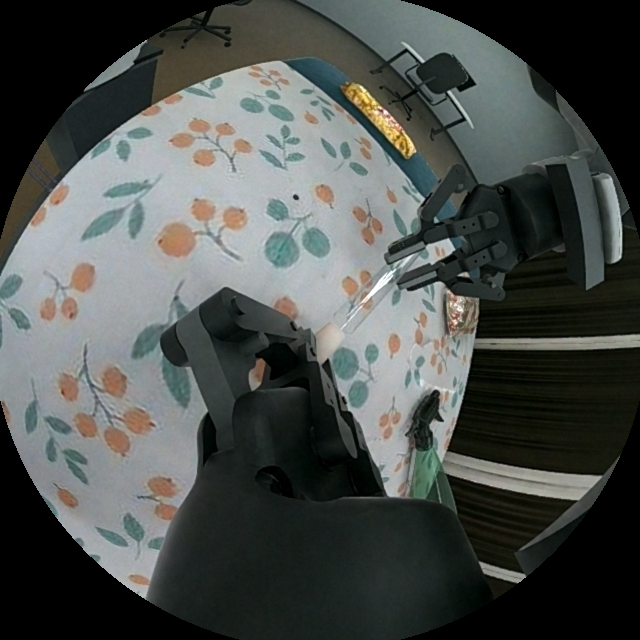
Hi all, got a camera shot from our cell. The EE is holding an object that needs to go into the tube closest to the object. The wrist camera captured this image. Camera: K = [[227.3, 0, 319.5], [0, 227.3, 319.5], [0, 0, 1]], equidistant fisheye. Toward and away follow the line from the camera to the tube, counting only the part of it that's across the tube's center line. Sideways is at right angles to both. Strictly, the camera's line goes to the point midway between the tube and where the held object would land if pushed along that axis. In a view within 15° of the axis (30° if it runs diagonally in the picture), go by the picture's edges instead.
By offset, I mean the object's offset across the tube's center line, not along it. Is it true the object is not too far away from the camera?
No
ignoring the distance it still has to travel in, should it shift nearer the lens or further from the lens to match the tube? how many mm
nearer the lens, 3 mm
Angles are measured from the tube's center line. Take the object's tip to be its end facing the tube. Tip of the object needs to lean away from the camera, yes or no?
Yes
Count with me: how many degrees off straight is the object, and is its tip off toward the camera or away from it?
12 degrees, toward the camera.
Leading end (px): [336, 330]
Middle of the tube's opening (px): [343, 323]
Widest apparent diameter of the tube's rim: 24 px
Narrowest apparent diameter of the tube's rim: 13 px
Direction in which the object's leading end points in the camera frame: [0.70, -0.66, 0.28]
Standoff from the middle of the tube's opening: 6 mm
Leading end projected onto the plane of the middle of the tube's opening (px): [341, 325]
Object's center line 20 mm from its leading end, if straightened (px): [318, 348]
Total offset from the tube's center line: 3 mm
